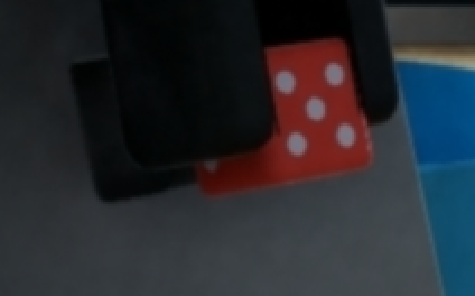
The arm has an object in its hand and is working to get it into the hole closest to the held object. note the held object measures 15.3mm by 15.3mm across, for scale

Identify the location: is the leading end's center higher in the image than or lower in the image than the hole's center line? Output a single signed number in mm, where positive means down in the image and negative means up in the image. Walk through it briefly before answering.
Leading end at (237, 125), hole at (143, 120)
Gap along the axis ≈ 18.8 mm
Pushed straight in, it lands at (146, 147)
Its miss has a component of 26.3 px down in the image
Scale that way ≈ 8.18 px/mm
Offset = 26.3 / 8.18 = 3.2 mm
=> +3.2

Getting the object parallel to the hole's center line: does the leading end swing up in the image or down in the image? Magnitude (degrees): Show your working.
Leading end at (237, 125)
10 mm back along its center line: (288, 114)
If it were straight, that would be at (289, 113)
The difference has a component of 1.1 px down in the image
At about 8.82 px/mm, that's 1.1 / 8.82 = 0.1 mm
Its back end leans asin(0.1 / 10) = 1° that way, so its leading end points up in the image
=> Down, 1 degree

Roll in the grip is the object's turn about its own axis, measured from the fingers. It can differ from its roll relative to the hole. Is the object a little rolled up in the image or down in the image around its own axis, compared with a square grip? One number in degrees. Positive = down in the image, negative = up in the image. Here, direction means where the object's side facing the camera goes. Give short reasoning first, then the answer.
Across its leading end, its midline runs from (225, 61) to (249, 189)
Square in the fingers, that would run from (225, 61) to (249, 189)
So it's rolled about 0°
=> 0

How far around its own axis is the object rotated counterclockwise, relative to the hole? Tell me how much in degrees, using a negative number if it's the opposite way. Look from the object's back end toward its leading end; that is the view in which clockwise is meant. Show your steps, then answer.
Across its leading end, its midline runs from (225, 61) to (249, 189)
Matched to the hole, that would run from (224, 61) to (250, 189)
So it's rolled about 1° clockwise
=> -1
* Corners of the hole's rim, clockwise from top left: (67, 58), (186, 40), (215, 180), (97, 205)
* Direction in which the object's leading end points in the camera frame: [-0.64, 0.12, 0.76]
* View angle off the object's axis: 36 degrees
